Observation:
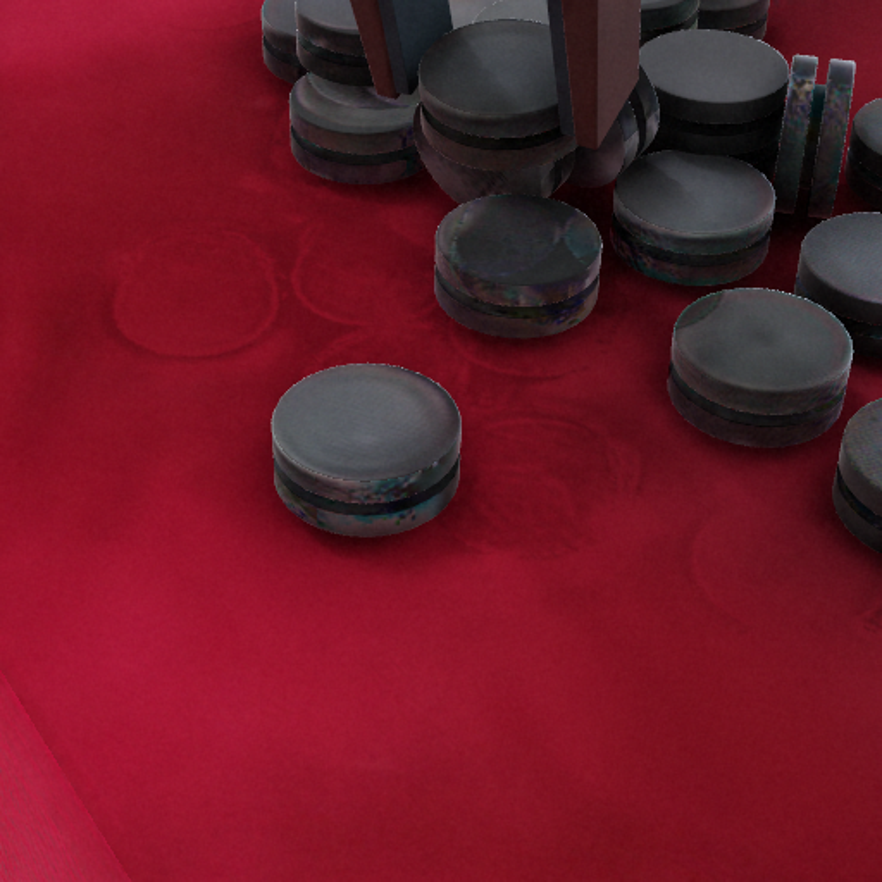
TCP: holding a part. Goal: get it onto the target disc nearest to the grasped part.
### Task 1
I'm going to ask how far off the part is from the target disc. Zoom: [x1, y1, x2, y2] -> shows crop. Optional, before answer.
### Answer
[340, 30, 680, 370]
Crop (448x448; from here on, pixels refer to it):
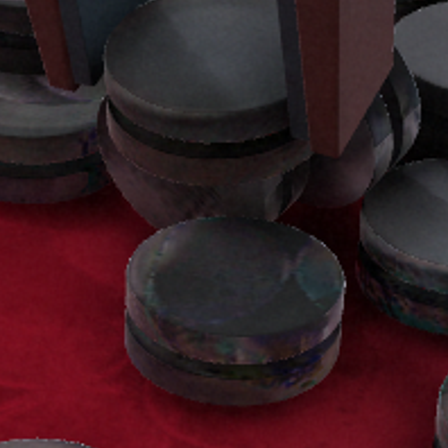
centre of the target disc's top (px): [235, 273]
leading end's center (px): [219, 120]
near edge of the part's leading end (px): [216, 188]
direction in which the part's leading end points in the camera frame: [0.05, 0.71, 0.71]
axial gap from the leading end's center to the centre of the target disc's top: 20 mm
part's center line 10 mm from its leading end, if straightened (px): [221, 60]
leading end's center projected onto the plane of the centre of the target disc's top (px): [213, 237]
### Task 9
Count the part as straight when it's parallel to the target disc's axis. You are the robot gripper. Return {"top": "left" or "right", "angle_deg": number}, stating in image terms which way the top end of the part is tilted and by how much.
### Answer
{"top": "left", "angle_deg": 3}
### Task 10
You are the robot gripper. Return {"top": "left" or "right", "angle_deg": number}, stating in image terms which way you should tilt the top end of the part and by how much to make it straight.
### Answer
{"top": "right", "angle_deg": 3}
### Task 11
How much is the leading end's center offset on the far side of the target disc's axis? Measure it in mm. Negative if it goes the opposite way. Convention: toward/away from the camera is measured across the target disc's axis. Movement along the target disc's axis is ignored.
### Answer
10
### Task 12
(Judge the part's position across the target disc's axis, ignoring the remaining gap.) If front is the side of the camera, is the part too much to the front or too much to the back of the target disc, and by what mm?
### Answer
Too much to the back, 10 mm.
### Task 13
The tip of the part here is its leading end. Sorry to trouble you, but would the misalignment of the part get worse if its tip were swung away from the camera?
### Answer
Yes
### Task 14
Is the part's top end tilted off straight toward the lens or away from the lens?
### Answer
Toward the lens, 6 degrees.
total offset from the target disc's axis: 10 mm
